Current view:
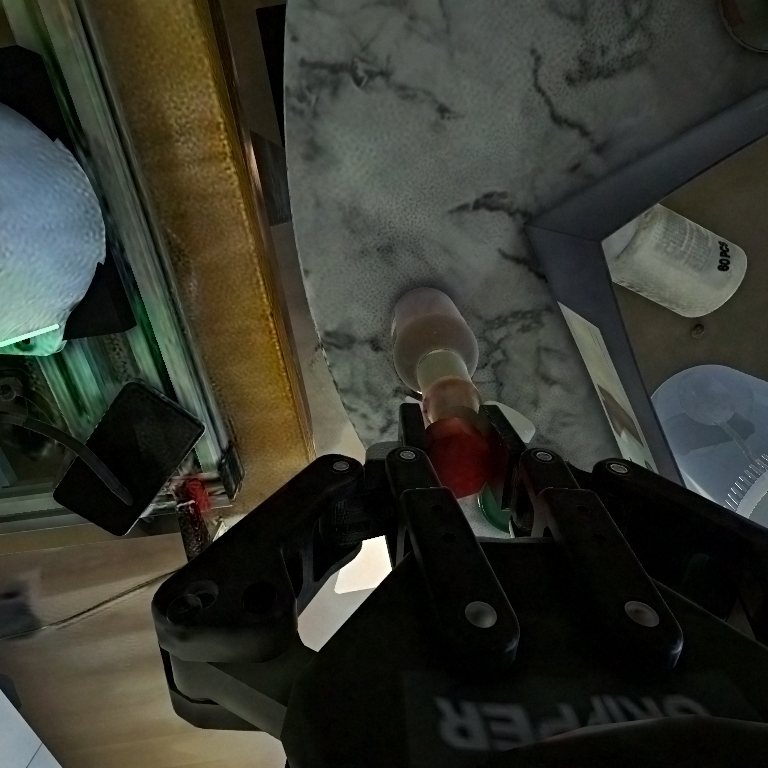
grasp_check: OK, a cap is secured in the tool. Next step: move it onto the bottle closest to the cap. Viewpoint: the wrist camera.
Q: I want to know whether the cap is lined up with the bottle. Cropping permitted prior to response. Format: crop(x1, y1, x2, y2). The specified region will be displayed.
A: crop(380, 400, 500, 520)
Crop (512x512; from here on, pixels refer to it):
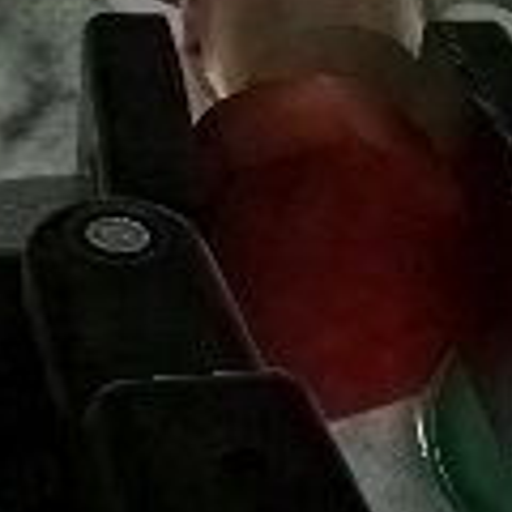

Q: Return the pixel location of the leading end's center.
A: (298, 208)

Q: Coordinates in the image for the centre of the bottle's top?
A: (337, 112)

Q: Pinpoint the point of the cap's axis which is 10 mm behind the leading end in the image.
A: (319, 262)

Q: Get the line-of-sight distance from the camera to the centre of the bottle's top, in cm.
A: 18.3 cm

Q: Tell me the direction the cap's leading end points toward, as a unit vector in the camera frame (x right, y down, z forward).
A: [-0.03, -0.29, 0.96]

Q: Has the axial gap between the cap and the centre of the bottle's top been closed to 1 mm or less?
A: No

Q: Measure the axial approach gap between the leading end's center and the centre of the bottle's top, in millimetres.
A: 18.4 mm

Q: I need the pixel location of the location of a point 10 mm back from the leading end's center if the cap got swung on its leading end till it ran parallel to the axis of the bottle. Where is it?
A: (314, 273)

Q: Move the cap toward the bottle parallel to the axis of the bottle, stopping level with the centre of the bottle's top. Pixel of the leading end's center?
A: (272, 107)

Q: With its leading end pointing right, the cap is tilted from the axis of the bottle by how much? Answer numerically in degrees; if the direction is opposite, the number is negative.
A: -4

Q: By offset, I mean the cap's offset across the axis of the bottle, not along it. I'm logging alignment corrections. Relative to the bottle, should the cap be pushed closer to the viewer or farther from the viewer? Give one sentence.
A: It should be pushed farther from the viewer.

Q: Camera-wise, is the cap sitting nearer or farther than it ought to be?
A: nearer

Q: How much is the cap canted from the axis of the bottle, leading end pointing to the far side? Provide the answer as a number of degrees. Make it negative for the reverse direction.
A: 5

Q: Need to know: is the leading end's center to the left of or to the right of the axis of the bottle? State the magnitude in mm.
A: Left, 5.7 mm
